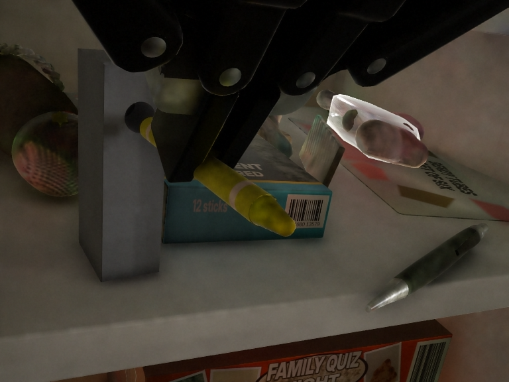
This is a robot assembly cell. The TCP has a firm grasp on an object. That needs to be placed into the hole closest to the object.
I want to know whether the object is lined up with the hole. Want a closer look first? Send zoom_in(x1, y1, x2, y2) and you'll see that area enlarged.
zoom_in(90, 60, 190, 160)
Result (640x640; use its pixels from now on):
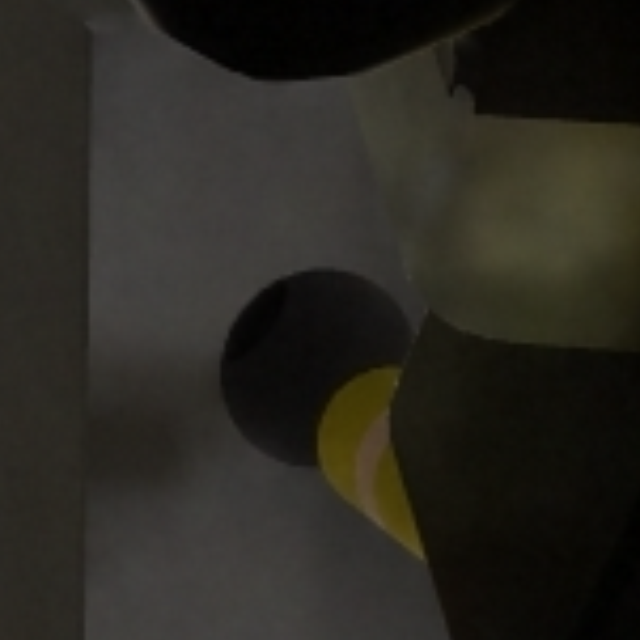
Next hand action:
Move the object 0.0017 m toward the top of the picture. Then slide it straight in.
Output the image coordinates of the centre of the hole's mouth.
x=320, y=369
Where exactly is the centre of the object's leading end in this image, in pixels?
x=376, y=429
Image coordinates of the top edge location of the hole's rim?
x=311, y=268
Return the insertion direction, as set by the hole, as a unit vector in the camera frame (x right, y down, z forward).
[-0.51, -0.36, 0.79]
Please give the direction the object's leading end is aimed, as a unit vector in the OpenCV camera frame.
[-0.51, -0.35, 0.79]
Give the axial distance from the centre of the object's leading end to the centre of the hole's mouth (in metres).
0.0068 m
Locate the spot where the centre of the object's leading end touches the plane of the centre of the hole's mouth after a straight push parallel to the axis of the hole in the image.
x=333, y=397
